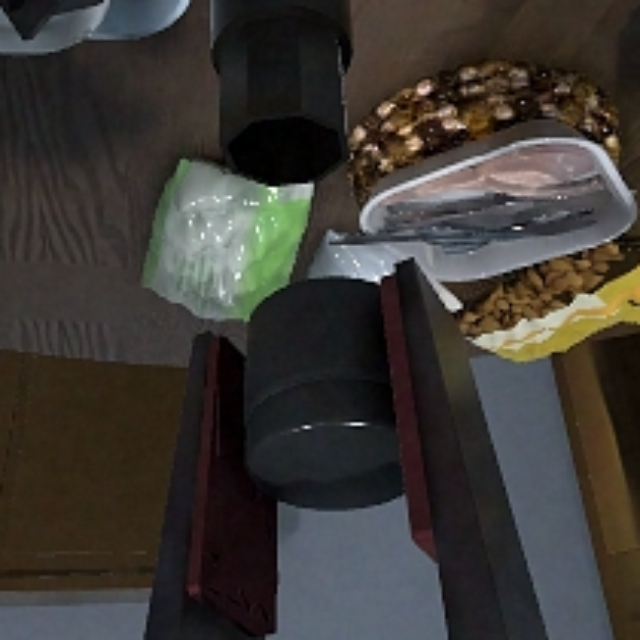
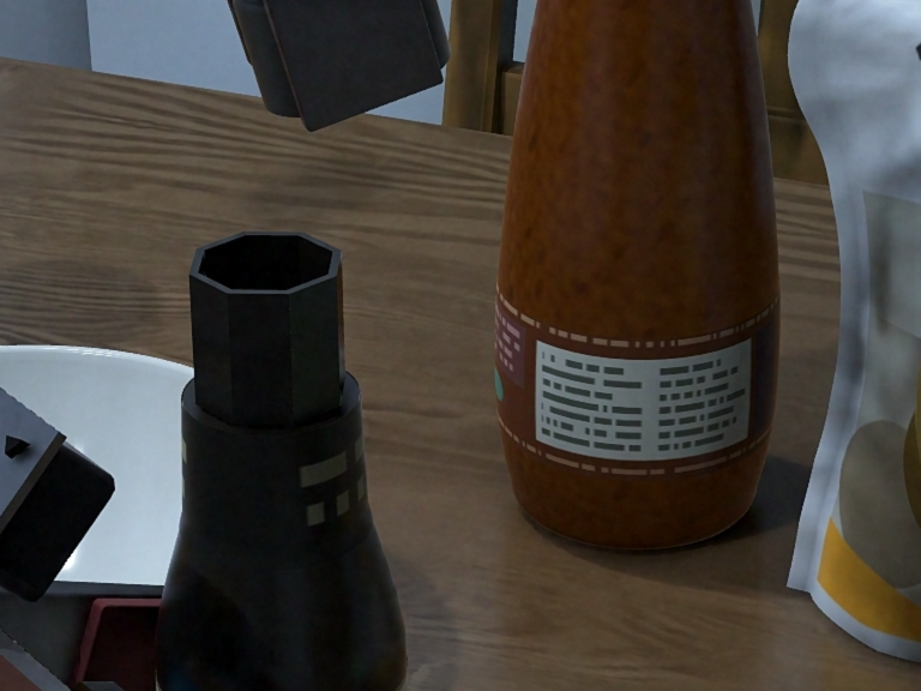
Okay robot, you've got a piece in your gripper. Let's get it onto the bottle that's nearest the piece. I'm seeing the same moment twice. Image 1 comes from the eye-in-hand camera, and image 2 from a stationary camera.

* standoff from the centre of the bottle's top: 31 mm
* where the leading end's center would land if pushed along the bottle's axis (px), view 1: (321, 189)
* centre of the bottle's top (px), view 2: (266, 261)
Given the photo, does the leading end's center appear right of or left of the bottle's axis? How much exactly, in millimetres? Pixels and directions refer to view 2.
right, 16 mm
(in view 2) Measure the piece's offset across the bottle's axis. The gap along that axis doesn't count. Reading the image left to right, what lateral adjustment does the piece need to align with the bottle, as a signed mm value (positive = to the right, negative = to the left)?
-16 mm
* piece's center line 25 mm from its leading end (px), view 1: (339, 461)
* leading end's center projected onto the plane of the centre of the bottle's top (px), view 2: (360, 250)
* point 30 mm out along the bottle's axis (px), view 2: (260, 90)
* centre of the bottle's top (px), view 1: (285, 152)
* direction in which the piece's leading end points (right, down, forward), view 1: [-0.02, -0.67, 0.74]
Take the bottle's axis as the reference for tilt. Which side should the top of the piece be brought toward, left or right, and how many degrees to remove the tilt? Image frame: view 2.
Right, 15°
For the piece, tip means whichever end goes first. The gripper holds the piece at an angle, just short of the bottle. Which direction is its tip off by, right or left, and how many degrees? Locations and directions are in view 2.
Right, 15 degrees
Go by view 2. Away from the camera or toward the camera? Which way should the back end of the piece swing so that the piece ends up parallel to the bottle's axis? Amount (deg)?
toward, 3 degrees
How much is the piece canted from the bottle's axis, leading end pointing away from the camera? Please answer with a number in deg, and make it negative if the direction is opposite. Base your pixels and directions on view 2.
-3
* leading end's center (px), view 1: (331, 331)
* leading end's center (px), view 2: (357, 76)
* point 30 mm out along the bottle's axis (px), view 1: (291, 298)
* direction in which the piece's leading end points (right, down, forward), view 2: [0.26, 0.88, 0.40]
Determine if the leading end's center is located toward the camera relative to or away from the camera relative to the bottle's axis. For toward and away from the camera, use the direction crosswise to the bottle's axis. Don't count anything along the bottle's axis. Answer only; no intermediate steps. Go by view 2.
away
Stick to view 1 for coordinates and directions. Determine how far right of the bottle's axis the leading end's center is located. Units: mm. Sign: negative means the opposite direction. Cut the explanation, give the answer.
+7
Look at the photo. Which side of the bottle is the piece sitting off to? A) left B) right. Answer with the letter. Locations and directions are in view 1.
B
